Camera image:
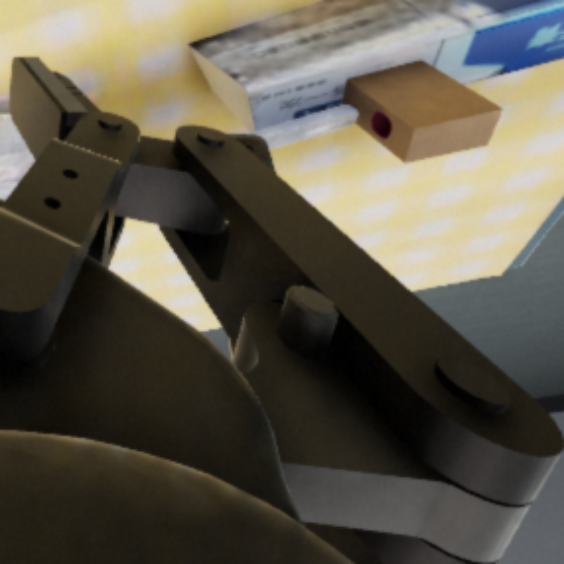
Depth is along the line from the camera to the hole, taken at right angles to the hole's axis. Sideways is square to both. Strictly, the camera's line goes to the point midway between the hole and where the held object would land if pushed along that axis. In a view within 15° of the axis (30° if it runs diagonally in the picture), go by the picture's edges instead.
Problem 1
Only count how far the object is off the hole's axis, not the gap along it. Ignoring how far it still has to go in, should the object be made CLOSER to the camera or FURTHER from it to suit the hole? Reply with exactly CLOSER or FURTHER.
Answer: CLOSER
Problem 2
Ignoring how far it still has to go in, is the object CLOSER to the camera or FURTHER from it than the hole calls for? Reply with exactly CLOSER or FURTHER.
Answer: FURTHER
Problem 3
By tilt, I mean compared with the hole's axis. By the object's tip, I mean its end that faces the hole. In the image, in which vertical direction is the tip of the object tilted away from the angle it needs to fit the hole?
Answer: Up
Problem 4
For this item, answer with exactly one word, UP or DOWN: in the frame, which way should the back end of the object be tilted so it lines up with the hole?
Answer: UP
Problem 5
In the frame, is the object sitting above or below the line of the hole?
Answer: Above
